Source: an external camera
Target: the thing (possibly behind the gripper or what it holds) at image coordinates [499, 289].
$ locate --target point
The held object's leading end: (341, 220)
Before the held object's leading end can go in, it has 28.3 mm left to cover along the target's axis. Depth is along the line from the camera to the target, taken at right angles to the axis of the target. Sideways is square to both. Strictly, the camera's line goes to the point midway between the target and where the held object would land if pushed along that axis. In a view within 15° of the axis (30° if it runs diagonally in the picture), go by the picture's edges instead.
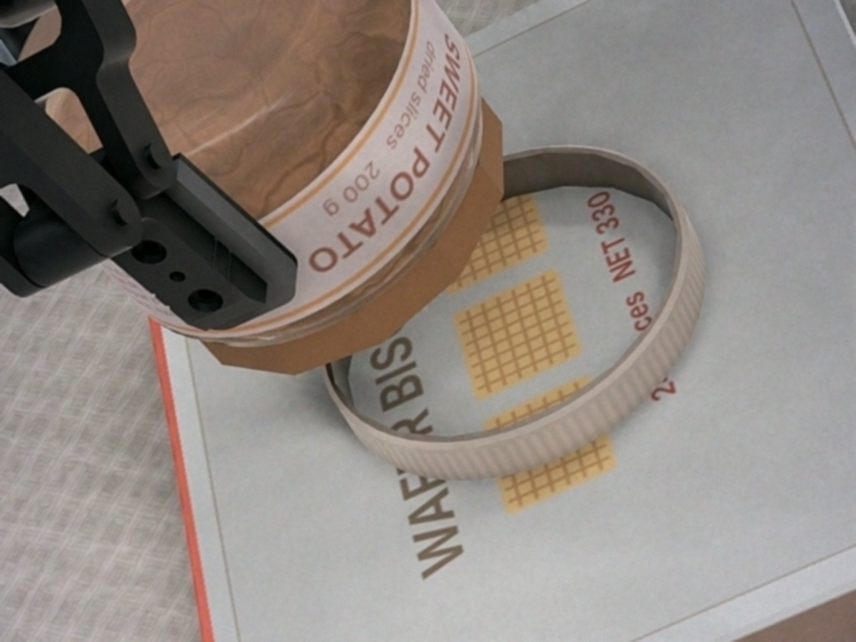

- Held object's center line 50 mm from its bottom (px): (209, 64)
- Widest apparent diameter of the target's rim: 377 px
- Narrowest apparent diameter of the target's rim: 245 px
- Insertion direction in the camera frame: [0.40, 0.65, 0.65]
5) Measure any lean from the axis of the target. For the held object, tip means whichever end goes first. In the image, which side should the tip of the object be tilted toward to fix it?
Left
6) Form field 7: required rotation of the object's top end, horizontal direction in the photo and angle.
Right, 7°
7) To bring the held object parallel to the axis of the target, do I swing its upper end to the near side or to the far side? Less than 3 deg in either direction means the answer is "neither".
neither
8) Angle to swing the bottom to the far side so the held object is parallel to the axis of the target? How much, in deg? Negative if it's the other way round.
-1
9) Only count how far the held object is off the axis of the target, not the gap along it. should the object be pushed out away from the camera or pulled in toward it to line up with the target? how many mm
pulled in toward the camera, 10.3 mm
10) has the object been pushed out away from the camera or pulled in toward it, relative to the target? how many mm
pushed out away from the camera, 10.3 mm
